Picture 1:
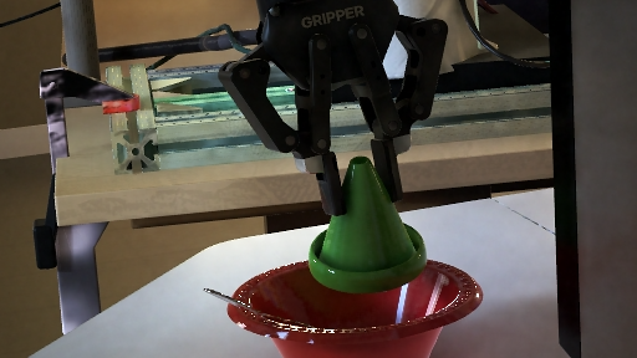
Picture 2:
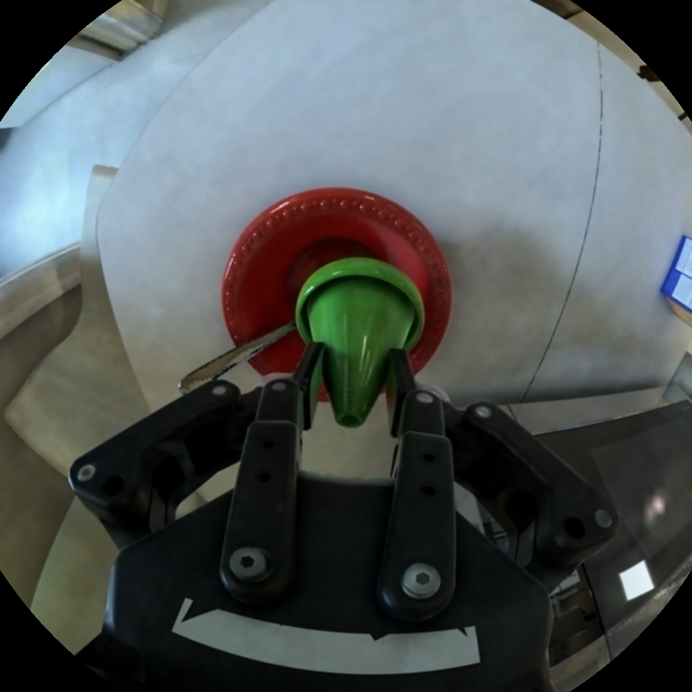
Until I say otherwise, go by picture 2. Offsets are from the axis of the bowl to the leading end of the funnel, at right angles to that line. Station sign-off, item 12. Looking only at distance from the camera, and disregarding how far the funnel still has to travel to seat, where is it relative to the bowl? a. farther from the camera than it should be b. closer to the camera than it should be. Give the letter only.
b
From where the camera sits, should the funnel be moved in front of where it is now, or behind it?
behind
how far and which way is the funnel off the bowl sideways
14 mm right
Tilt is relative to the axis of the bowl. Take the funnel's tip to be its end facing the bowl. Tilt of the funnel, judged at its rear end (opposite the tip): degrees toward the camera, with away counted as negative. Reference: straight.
-12°
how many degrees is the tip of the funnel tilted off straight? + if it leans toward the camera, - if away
+12°
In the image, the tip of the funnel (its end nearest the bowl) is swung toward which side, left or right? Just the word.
right
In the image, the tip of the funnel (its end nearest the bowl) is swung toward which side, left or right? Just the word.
right
